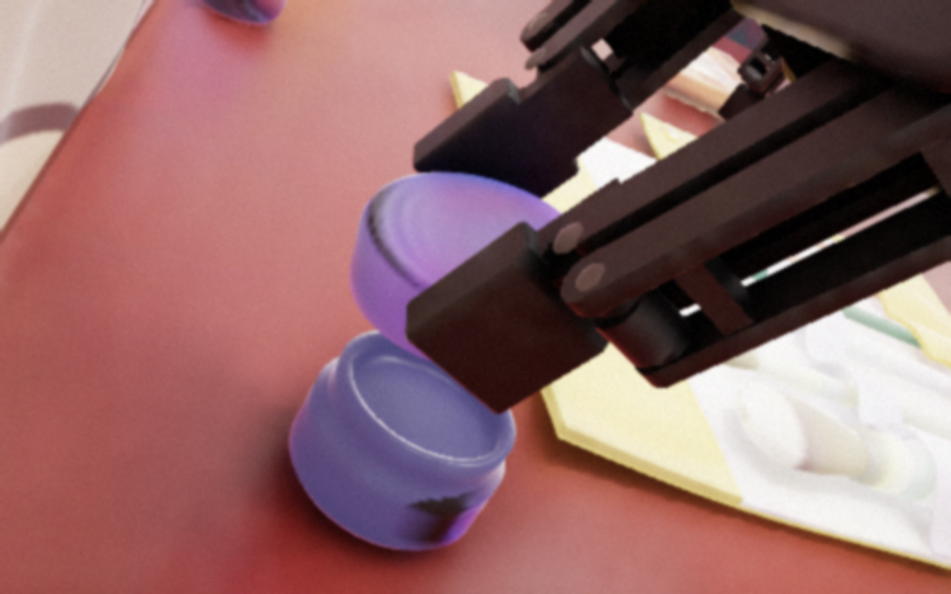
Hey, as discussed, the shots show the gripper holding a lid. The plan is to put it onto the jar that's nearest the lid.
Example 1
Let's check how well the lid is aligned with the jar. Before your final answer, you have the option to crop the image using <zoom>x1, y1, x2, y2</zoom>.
<zoom>250, 110, 710, 570</zoom>
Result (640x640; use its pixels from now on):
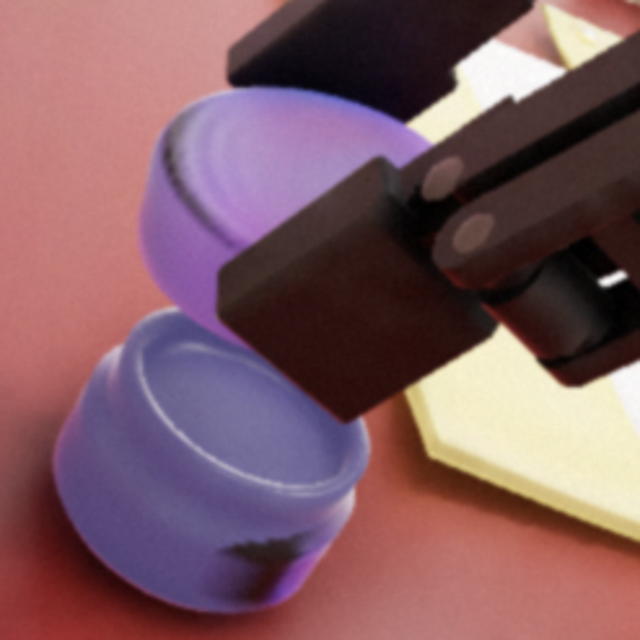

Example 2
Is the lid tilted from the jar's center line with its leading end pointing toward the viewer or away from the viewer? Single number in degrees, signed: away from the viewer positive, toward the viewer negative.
9.6

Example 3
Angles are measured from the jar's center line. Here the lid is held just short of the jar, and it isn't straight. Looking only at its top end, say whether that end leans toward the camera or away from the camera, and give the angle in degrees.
Toward the camera, 9.6°

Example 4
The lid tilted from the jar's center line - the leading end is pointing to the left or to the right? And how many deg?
Right, 10.8°

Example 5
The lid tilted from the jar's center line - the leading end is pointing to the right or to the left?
Right
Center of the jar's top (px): [251, 396]
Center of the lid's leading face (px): [298, 254]
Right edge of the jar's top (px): [368, 466]
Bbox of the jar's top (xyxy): [123, 306, 370, 497]
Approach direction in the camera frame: [-0.46, 0.76, 0.46]
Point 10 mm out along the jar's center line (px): [290, 332]
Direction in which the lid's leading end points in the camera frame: [-0.24, 0.77, 0.59]

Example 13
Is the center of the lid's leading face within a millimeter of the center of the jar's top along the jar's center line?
No
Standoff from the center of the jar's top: 19.4 mm
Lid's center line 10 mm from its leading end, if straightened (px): [342, 180]
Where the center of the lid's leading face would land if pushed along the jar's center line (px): [222, 383]
